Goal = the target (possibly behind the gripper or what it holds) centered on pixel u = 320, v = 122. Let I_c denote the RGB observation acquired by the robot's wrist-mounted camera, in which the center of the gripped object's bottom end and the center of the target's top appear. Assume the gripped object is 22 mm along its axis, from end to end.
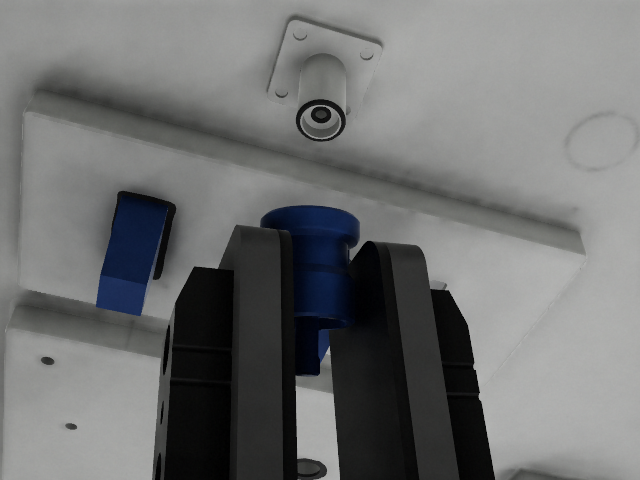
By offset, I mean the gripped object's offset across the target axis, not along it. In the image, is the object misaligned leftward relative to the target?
Yes

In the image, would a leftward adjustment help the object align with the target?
No

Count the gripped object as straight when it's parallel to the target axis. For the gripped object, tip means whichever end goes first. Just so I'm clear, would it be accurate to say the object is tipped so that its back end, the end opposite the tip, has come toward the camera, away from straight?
No
